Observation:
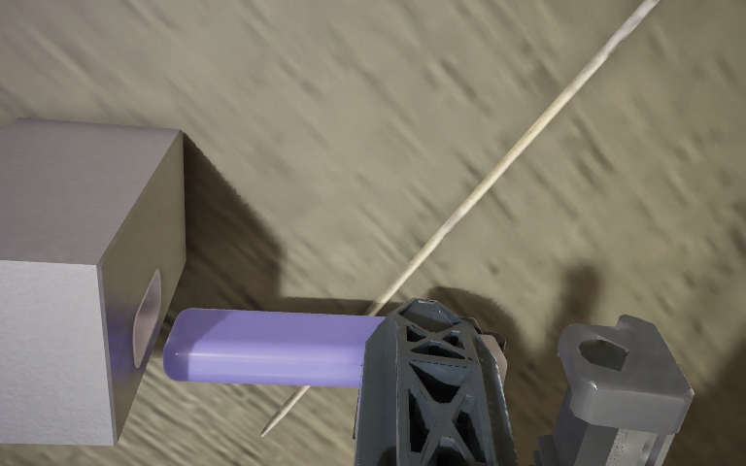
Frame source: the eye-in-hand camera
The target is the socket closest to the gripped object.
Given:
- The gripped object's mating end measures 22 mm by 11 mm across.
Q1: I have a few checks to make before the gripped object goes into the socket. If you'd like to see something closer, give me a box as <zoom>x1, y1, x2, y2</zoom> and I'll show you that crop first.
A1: <zoom>60, 126, 400, 466</zoom>
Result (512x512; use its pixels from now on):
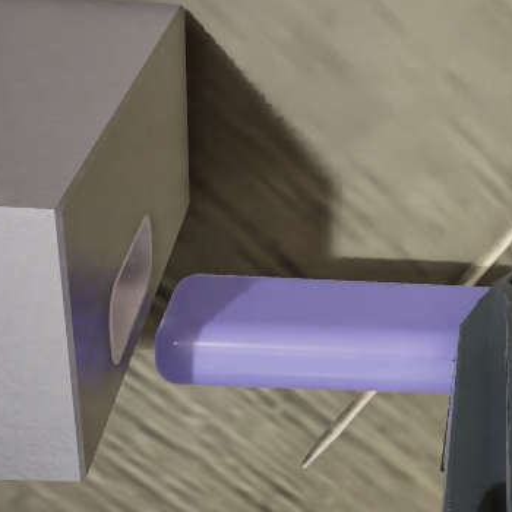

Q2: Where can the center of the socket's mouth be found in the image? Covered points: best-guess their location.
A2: x=132, y=286

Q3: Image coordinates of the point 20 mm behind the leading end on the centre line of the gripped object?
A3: x=290, y=331

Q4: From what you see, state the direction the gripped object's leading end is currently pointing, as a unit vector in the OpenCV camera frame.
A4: [-0.99, -0.06, -0.11]

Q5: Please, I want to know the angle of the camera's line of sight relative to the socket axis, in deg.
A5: 77.9

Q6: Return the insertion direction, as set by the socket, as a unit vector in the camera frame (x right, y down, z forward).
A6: [-0.99, -0.06, -0.11]

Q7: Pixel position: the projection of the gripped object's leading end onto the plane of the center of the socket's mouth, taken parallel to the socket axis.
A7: x=147, y=325

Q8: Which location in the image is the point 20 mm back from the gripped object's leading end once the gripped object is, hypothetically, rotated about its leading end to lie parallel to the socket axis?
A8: x=290, y=331

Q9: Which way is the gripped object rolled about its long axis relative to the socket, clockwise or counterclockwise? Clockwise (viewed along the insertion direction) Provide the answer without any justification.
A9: clockwise

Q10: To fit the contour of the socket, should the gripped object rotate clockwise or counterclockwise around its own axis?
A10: counterclockwise

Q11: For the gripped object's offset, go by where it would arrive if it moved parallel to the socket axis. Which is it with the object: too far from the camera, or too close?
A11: Too far from the camera, 13.0 mm.

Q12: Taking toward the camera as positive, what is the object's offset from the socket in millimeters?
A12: -13.0 mm

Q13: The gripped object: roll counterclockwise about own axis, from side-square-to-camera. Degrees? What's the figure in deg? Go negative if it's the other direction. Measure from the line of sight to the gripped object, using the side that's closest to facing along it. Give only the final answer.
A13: 30.0
